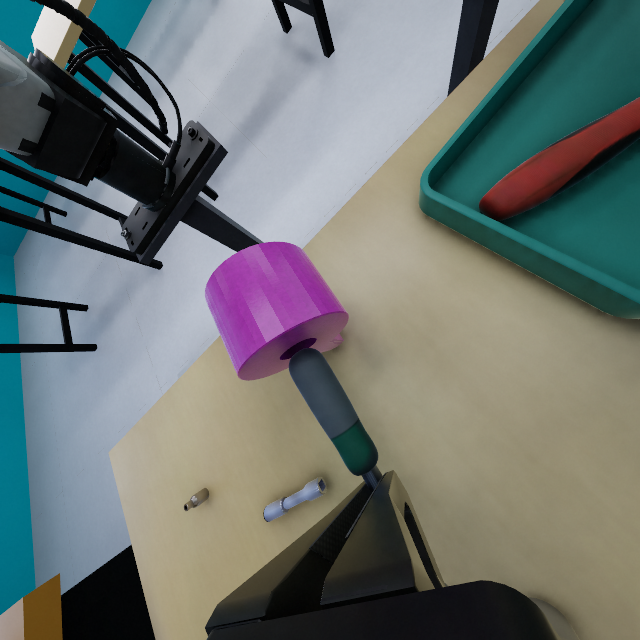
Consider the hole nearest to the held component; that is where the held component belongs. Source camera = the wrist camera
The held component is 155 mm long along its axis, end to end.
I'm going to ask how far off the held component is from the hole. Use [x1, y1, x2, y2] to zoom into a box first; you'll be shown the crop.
[230, 320, 440, 530]
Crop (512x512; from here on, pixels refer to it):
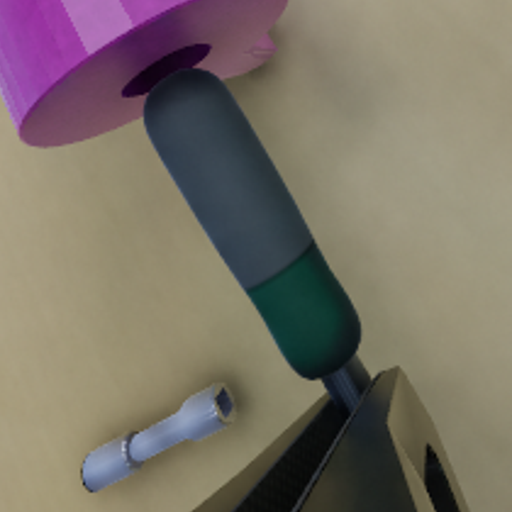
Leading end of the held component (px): (169, 77)
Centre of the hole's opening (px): (167, 70)
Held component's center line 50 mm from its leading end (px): (281, 271)
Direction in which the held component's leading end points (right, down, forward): [-0.52, -0.80, 0.30]
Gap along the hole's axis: 2 mm
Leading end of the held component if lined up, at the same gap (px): (171, 78)
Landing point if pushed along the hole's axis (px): (165, 70)
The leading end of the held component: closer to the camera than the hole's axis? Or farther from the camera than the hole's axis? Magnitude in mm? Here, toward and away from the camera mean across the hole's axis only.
Unclear from this view: probably between 8 mm closer and 3 mm farther. I'd look again from closer, or from another side.
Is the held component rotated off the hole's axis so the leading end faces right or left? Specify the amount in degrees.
Left, 1°
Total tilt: 1°
